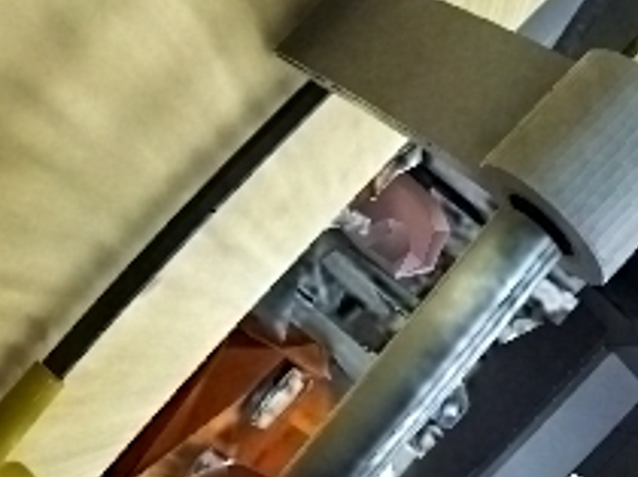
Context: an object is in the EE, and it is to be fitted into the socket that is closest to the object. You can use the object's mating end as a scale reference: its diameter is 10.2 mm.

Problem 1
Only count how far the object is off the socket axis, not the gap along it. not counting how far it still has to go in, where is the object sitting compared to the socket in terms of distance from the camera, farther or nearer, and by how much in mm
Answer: farther, 2.7 mm
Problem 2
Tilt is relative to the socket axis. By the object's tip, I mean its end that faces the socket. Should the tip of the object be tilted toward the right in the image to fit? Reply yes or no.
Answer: yes
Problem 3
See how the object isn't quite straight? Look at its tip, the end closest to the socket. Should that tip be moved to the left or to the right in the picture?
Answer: Right
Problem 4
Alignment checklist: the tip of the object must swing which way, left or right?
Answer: right
